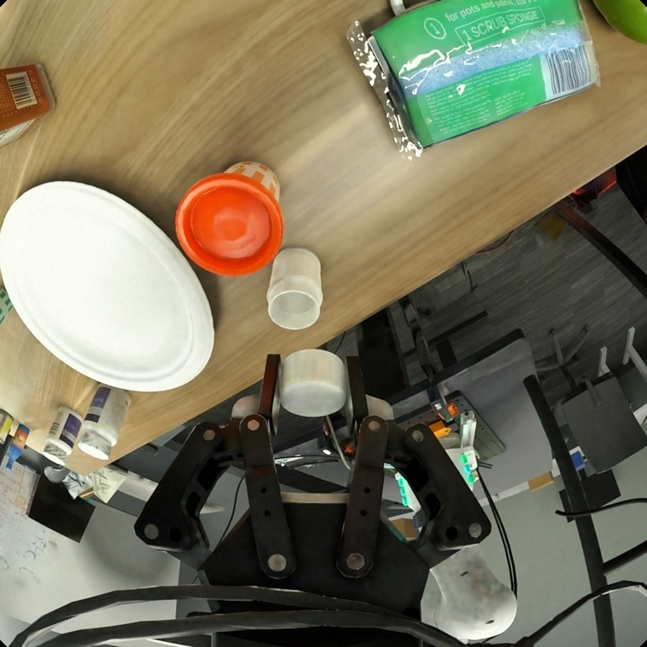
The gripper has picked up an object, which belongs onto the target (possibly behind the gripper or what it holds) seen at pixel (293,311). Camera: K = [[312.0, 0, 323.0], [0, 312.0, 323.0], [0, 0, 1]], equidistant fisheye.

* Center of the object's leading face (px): [312, 369]
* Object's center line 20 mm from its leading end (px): [312, 402]
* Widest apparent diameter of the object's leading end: 63 px
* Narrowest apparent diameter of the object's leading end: 38 px
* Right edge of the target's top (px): [320, 312]
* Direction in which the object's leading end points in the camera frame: [-0.03, -0.70, 0.71]
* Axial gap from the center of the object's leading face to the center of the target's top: 33.2 mm
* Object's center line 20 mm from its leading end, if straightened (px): [312, 401]
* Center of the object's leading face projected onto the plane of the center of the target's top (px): [312, 325]
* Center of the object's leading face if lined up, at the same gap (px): [290, 355]
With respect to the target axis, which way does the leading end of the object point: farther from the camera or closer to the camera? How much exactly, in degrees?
Closer, 1 degree
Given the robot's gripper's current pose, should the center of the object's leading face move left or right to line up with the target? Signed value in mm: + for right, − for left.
-11.2
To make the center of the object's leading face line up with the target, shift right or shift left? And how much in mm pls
Left, 11.2 mm
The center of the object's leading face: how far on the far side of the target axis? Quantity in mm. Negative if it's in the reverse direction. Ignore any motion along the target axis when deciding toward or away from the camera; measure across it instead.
10.4
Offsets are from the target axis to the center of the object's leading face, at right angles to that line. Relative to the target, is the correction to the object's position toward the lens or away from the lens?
Toward the lens
